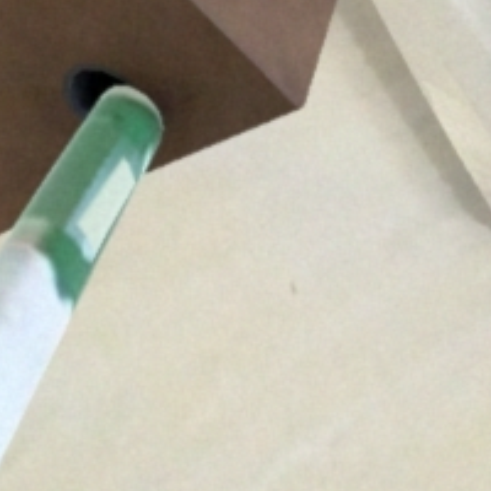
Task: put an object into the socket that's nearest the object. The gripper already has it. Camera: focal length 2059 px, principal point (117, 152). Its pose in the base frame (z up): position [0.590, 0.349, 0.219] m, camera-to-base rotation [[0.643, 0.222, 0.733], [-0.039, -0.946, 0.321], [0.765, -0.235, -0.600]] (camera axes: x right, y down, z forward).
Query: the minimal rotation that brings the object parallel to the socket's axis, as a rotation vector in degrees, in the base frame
[4, -2, 11]
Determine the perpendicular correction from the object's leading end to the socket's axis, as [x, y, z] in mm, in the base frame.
[-2.1, 1.1, -3.6]
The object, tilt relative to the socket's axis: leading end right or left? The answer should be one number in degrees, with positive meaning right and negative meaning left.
6
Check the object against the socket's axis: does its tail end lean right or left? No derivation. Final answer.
Left
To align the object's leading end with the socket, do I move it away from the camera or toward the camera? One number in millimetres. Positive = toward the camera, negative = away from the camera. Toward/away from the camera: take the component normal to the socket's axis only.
-1
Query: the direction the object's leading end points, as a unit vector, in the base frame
[0.64, 0.77, -0.08]
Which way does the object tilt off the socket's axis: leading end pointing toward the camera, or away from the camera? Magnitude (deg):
10 degrees away
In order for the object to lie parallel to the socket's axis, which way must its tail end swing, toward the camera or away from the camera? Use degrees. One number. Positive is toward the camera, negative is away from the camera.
-10
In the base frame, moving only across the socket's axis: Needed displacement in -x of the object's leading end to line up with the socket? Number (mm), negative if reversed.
2
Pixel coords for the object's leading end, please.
(131, 117)
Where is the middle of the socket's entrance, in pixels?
(106, 102)
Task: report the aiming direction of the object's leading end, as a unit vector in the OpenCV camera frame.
[0.32, -0.57, 0.76]
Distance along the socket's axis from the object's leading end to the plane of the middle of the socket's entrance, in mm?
2 mm
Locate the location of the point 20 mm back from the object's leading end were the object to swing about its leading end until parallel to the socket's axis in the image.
(91, 223)
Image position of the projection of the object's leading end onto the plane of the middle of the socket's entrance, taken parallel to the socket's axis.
(135, 107)
